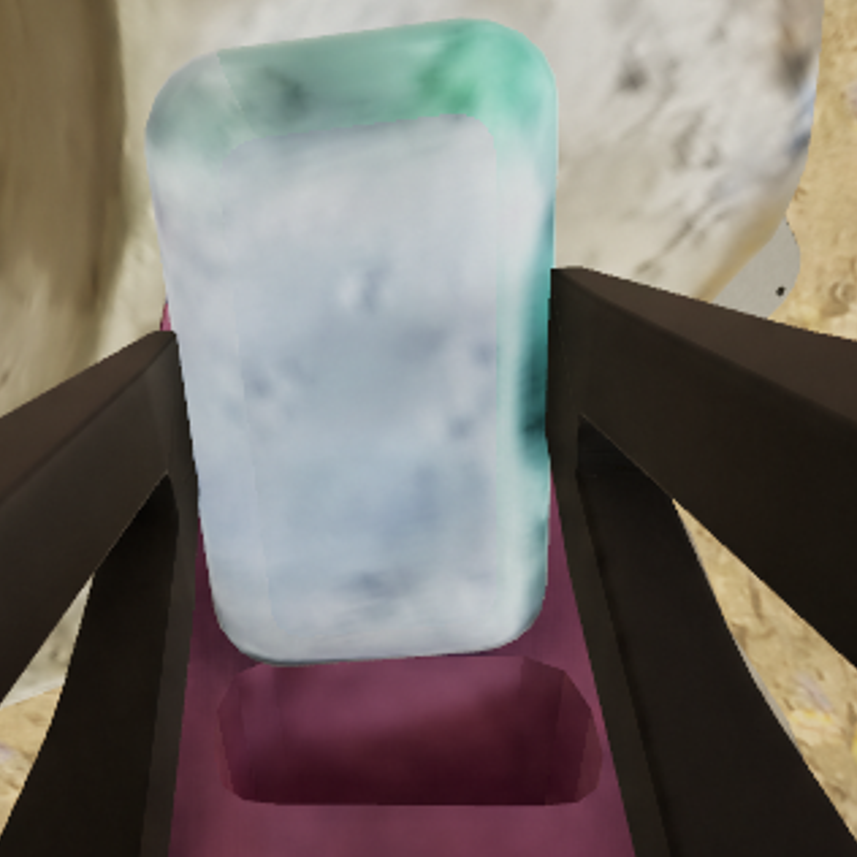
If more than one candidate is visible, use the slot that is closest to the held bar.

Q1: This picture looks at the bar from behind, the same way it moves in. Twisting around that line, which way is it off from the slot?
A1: Counterclockwise.

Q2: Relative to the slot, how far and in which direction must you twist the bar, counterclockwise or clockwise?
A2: Twist it 4.7° clockwise.

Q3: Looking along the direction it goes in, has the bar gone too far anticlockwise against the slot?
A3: Yes

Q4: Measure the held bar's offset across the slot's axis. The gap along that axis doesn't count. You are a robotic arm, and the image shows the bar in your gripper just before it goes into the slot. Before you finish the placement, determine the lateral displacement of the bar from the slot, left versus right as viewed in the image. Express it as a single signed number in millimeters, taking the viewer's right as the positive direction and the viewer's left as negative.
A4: -1.9 mm

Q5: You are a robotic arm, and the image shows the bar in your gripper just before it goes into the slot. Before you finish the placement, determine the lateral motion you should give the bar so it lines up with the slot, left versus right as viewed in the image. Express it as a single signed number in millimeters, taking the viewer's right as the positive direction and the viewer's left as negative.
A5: +1.9 mm

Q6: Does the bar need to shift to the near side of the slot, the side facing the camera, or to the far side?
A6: near

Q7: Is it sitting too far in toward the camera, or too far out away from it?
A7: Too far out away from it

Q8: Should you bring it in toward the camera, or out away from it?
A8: In toward the camera

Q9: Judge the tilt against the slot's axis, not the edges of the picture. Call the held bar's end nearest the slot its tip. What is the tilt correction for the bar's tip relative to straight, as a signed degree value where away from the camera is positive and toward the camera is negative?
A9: +12.3°

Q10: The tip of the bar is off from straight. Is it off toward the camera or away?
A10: toward

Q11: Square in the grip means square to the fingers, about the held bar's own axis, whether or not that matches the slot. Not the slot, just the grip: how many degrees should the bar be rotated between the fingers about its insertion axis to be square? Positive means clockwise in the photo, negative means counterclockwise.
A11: 5.3°

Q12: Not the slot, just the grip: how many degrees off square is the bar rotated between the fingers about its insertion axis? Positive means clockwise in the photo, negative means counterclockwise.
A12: -5.3°

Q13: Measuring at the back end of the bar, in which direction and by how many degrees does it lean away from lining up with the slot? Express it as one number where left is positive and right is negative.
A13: +1.5°
